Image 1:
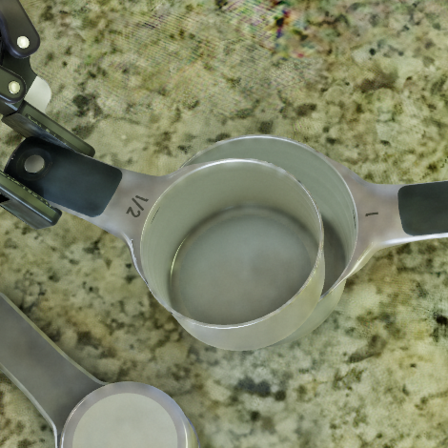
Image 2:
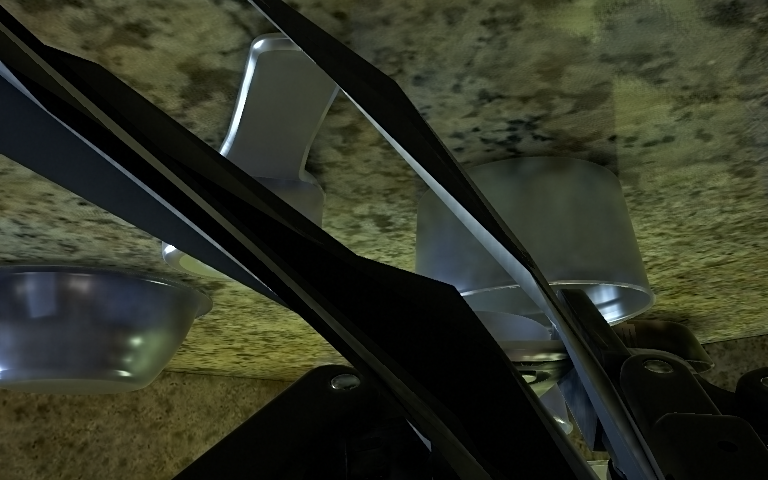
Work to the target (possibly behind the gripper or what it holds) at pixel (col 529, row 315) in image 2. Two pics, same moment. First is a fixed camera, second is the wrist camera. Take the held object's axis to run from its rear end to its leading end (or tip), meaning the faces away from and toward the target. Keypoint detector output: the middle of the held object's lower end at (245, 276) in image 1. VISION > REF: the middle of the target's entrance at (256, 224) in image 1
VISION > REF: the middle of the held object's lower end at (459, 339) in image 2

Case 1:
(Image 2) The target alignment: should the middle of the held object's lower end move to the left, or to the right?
right
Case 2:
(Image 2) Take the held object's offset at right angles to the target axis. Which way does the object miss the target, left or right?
left
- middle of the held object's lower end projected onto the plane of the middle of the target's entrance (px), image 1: (246, 282)
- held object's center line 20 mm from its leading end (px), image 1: (236, 256)
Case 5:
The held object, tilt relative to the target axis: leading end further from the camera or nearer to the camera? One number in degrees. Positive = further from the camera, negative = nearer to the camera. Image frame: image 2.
7
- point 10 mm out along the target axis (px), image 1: (255, 214)
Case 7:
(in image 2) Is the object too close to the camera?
No.
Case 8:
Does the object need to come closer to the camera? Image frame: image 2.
Yes.
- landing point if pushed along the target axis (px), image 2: (458, 322)
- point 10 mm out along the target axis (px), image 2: (532, 342)
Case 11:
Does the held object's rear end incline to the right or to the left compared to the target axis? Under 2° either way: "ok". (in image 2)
ok
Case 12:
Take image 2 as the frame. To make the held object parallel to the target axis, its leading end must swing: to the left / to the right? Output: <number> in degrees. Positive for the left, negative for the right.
0
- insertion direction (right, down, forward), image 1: [0.07, 0.45, 0.89]
